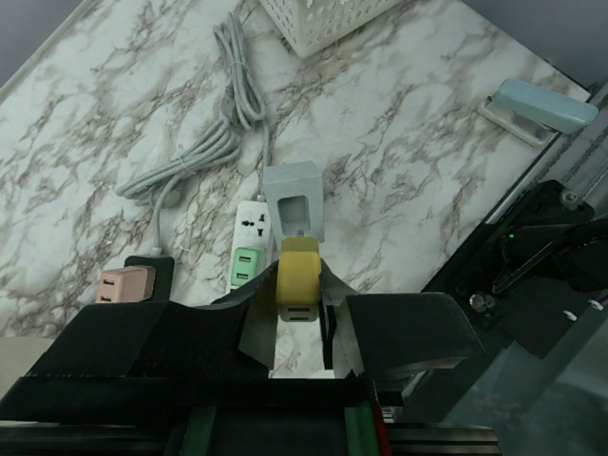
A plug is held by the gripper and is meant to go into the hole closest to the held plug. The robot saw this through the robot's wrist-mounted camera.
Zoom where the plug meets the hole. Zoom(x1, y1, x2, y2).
zoom(180, 140, 360, 320)
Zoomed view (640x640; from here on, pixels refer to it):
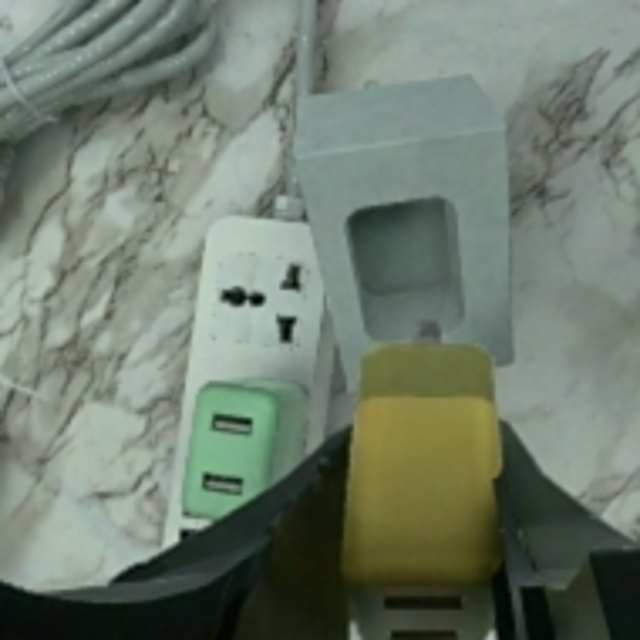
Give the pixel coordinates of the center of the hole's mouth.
(408, 274)
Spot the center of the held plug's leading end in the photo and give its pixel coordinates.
(426, 339)
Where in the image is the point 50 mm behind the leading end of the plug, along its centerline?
(425, 550)
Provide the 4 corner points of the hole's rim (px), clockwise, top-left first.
(341, 210), (455, 193), (466, 328), (367, 345)
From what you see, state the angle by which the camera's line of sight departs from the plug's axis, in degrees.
51 degrees
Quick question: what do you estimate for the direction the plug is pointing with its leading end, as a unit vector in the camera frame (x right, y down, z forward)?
[-0.01, -0.75, 0.66]
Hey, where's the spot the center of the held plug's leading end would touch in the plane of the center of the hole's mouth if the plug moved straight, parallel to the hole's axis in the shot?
(409, 262)
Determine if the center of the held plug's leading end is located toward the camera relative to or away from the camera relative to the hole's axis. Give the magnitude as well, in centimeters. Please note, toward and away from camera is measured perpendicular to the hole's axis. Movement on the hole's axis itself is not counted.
toward, 0.4 cm
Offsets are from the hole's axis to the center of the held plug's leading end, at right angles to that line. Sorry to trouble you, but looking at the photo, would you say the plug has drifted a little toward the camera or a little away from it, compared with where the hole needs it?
toward
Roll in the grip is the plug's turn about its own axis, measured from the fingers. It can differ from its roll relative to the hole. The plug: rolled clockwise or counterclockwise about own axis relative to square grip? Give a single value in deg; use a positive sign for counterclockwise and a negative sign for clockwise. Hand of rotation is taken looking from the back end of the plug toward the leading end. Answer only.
-6
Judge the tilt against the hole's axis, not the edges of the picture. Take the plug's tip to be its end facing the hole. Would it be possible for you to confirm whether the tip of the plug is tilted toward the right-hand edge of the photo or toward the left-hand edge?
It is tilted toward the right-hand edge.
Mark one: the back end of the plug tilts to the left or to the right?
left
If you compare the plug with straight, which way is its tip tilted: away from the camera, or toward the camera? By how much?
Toward the camera, 12 degrees
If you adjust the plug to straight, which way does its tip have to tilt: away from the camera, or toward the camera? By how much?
Away from the camera, 12 degrees
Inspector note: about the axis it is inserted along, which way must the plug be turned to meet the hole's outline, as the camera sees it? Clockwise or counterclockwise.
counterclockwise
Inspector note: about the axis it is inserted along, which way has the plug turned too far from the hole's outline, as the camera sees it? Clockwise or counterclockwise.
clockwise
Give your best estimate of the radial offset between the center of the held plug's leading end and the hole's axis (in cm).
0.4 cm
